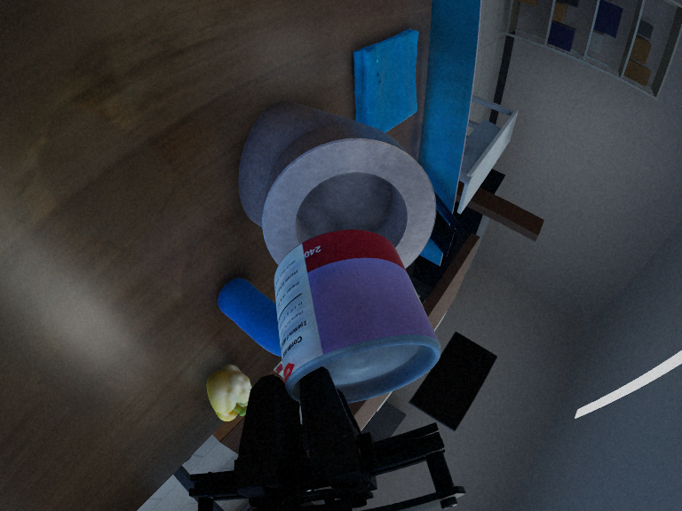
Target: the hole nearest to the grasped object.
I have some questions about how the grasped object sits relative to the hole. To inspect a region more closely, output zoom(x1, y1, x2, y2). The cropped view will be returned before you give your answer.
zoom(200, 100, 510, 410)
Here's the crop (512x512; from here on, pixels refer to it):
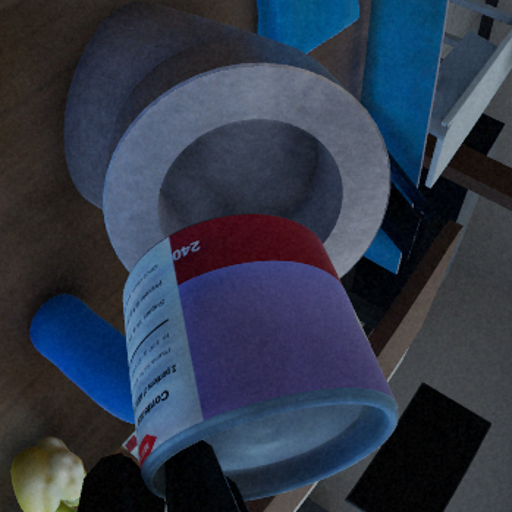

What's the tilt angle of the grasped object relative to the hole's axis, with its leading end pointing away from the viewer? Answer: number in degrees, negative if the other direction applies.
-14

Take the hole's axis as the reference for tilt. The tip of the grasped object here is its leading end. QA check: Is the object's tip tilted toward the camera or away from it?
The tip is tilted 14° toward the camera.

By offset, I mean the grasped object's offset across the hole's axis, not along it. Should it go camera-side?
Yes.

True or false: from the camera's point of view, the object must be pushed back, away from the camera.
False

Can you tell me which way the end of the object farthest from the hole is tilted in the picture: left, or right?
Right

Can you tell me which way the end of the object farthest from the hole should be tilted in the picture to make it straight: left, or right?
Left
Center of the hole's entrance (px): (252, 207)
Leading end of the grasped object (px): (227, 288)
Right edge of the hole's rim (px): (342, 184)
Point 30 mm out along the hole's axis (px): (268, 257)
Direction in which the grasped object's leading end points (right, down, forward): [-0.22, -0.74, 0.64]
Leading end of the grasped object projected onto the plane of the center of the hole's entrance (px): (214, 225)
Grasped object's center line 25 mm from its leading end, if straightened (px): (239, 347)
